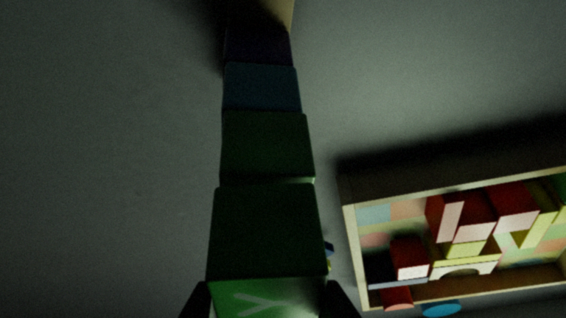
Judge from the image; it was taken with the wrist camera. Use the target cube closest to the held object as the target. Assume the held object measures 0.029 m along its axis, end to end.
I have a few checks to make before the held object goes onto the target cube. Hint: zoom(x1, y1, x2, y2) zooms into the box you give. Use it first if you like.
zoom(170, 108, 380, 318)
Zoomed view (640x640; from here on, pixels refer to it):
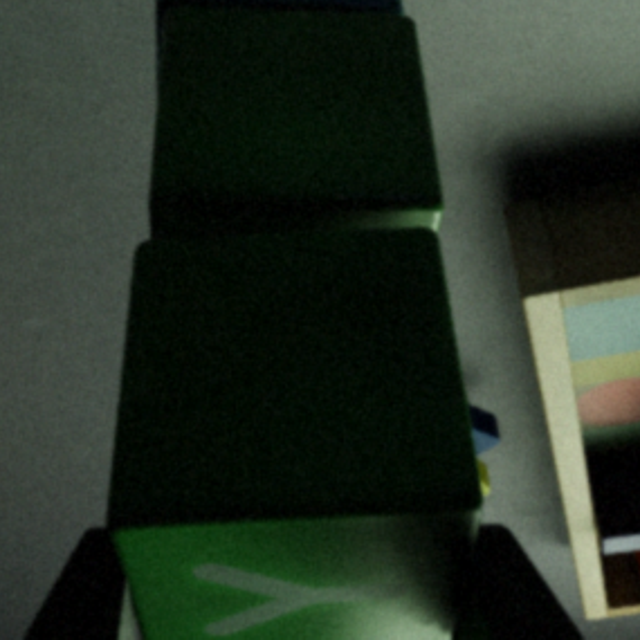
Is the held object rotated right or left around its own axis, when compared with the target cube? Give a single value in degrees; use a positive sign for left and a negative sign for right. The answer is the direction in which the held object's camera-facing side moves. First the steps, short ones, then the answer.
Across its leading end, its midline runs from (151, 329) to (430, 315)
Matched to the target cube, that would run from (150, 321) to (429, 322)
So it's rolled about 5° left
Answer: +5
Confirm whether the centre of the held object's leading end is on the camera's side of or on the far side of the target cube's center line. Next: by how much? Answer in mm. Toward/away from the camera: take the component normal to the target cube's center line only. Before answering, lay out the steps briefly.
Leading end at (292, 322), target cube at (291, 289)
Gap along the axis ≈ 3.9 mm
Pushed straight on, it lands at (291, 291)
Its miss has a component of 1.8 px away from the camera
Scale that way ≈ 5.41 px/mm
Offset = 1.8 / 5.41 = 0.3 mm
Answer: Far side, 0.3 mm
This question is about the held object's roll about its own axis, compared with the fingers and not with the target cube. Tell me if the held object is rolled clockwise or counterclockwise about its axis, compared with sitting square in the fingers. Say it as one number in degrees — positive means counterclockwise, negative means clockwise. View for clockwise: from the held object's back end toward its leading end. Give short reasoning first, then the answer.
Across its leading end, its midline runs from (151, 329) to (430, 315)
Square in the fingers, that would run from (150, 321) to (429, 322)
So it's rolled about 5° counterclockwise
Answer: +5
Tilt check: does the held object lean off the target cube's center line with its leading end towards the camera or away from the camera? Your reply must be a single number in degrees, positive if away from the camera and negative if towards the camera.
+4
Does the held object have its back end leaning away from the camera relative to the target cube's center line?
No
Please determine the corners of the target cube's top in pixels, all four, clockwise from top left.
(145, 199), (449, 204), (408, 362), (156, 362)
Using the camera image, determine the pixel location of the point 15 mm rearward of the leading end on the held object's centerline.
(296, 449)
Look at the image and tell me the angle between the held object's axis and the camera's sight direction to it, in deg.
52 deg
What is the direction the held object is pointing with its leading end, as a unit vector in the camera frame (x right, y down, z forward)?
[-0.06, -0.69, 0.72]
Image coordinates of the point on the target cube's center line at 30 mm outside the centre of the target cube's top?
(300, 571)
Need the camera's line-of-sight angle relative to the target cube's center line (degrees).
55 deg
